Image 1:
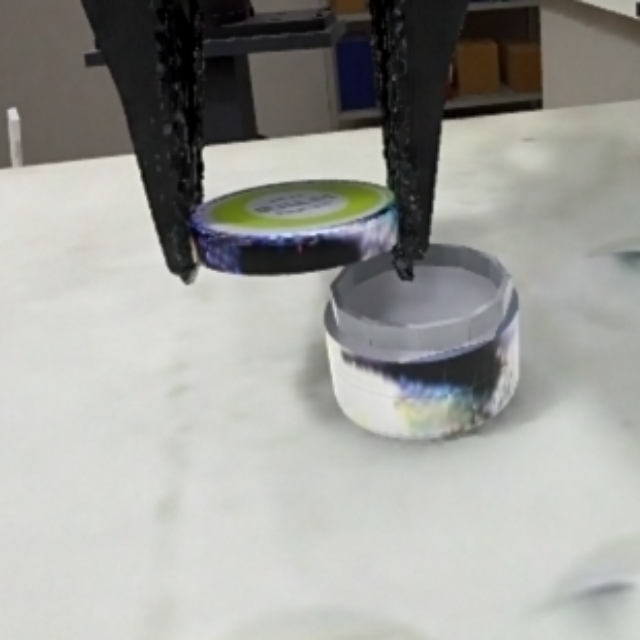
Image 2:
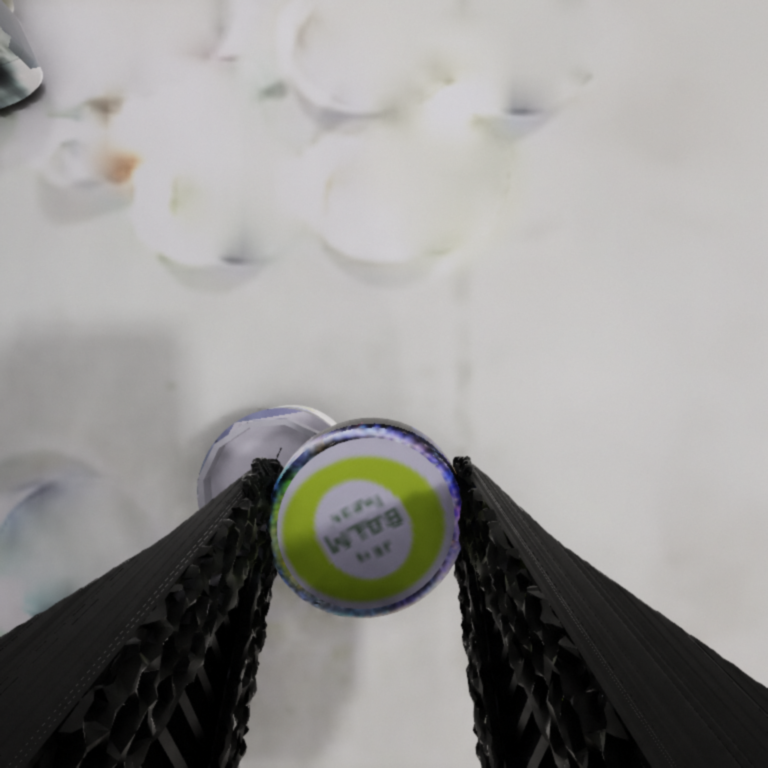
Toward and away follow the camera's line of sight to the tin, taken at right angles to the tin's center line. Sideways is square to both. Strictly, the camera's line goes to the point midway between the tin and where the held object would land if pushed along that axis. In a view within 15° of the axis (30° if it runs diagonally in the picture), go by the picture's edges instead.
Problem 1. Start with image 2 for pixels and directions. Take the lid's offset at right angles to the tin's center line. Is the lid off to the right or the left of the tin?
It's off to the right.

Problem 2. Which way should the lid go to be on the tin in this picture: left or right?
left

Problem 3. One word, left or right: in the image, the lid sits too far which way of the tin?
right

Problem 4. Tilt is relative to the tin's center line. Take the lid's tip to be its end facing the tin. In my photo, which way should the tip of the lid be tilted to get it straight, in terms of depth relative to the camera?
Away from the camera

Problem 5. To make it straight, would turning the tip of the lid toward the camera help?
No

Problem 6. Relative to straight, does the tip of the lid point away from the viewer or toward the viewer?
toward
